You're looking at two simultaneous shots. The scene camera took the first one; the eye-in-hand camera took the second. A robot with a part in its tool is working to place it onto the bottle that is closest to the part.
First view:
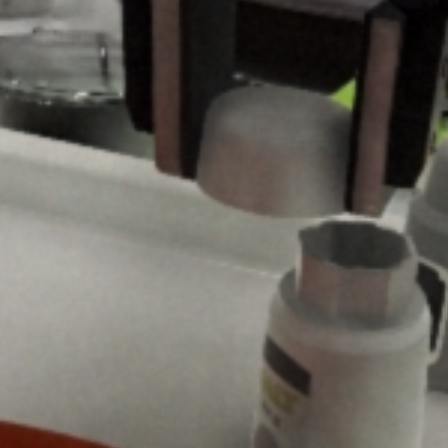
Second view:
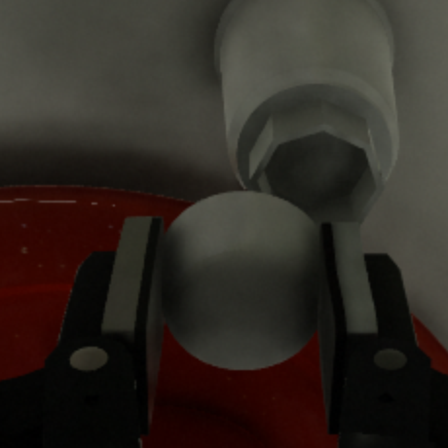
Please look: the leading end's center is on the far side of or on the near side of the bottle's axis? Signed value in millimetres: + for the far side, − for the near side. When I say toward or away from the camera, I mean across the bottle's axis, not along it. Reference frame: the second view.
8.8
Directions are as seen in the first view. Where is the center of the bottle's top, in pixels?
[358, 244]
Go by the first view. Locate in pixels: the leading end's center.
[283, 185]
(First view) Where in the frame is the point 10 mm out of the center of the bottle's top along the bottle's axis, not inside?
[363, 201]
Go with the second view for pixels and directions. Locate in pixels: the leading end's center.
[243, 265]
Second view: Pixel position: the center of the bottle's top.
[317, 184]
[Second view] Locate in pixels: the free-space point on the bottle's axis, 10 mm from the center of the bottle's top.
[320, 211]
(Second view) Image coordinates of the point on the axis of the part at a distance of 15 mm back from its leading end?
[243, 312]
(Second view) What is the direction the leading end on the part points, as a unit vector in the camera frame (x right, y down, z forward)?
[-0.05, -0.54, 0.84]
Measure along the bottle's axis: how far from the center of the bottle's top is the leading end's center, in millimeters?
14.2 mm
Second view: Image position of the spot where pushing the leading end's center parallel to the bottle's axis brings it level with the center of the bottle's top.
[244, 225]
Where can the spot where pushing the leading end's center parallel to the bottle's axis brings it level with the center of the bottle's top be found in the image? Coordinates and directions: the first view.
[279, 250]
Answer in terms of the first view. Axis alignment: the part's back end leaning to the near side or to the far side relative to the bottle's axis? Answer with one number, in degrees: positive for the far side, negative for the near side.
1
